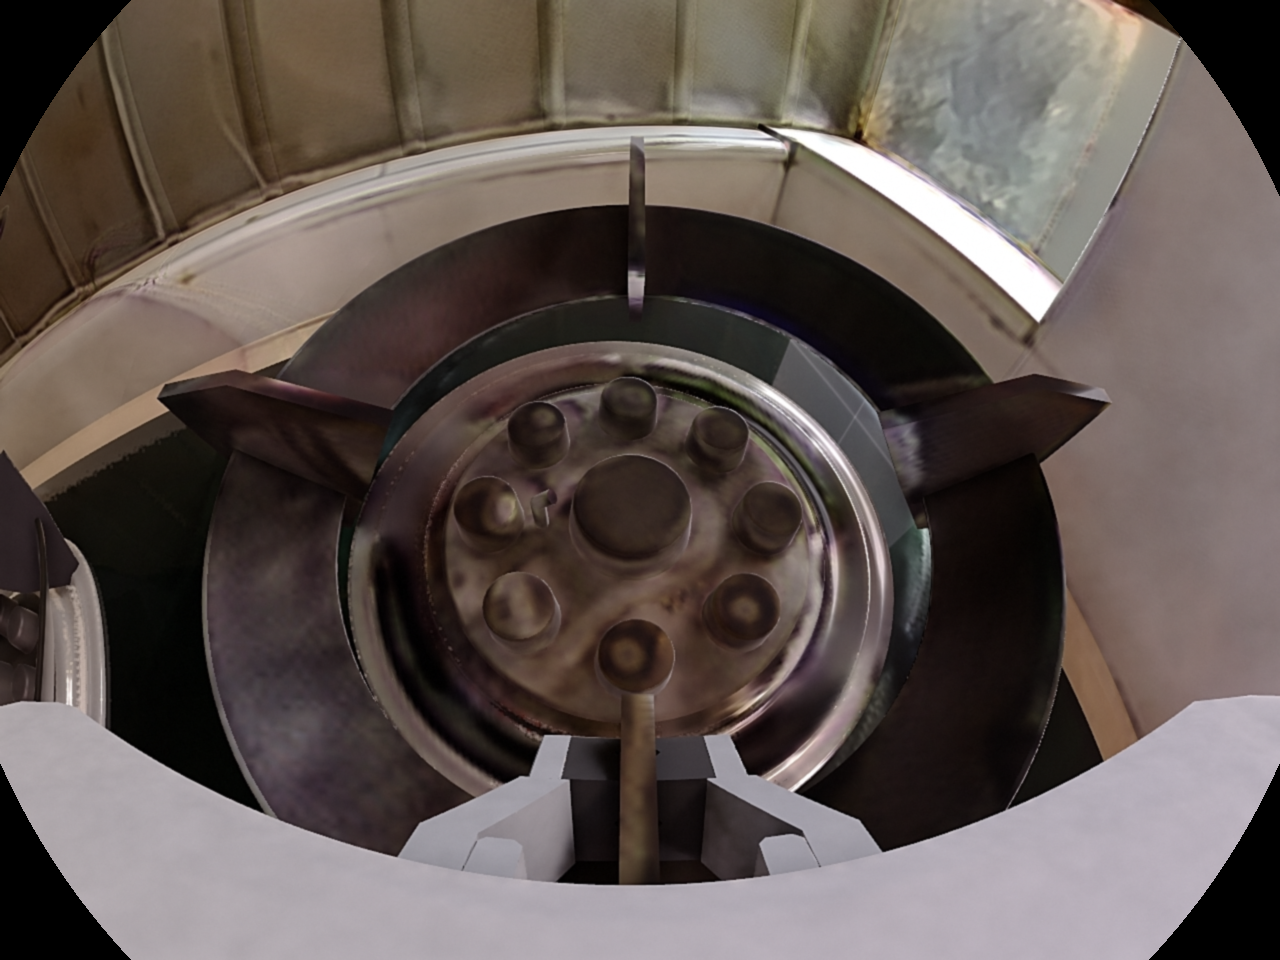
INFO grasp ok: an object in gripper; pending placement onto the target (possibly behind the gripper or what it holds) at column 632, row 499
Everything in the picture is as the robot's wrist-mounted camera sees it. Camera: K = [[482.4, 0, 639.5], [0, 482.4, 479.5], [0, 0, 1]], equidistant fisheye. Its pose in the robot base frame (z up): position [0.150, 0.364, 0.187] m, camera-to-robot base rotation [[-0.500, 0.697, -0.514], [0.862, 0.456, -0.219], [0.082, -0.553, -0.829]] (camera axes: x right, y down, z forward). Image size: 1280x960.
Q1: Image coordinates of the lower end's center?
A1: [635, 527]
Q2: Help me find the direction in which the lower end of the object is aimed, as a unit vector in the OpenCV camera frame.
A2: [-0.02, 0.53, 0.85]
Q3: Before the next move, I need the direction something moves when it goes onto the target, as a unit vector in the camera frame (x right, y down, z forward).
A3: [-0.08, 0.55, 0.83]
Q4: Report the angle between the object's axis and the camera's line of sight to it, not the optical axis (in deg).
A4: 27
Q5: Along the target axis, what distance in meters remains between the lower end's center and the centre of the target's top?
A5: 0.009 m
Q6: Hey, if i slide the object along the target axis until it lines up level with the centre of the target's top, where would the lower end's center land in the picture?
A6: [633, 540]
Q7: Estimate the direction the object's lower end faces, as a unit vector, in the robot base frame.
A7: [-0.06, 0.05, -1.00]
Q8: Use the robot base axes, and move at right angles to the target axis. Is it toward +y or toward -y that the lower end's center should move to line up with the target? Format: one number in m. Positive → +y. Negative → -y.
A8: -0.008
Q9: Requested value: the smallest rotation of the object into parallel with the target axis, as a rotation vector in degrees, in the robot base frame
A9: [-3, -3, 0]
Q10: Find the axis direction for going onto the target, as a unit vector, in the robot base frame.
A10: [0.00, 0.00, -1.00]
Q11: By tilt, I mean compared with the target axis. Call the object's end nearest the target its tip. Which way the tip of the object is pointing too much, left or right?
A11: It points too much to the right.
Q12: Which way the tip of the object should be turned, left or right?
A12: It should be turned to the left.
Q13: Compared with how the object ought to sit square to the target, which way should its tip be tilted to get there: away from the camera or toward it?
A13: Toward it
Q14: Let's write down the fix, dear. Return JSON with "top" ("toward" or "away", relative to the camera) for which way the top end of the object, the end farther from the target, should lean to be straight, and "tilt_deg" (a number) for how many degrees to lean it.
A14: {"top": "away", "tilt_deg": 2}
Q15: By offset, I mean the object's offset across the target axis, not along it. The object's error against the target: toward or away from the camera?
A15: Toward
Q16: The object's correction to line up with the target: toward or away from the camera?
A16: Away
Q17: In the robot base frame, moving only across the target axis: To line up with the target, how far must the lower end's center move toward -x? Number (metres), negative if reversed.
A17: 0.014
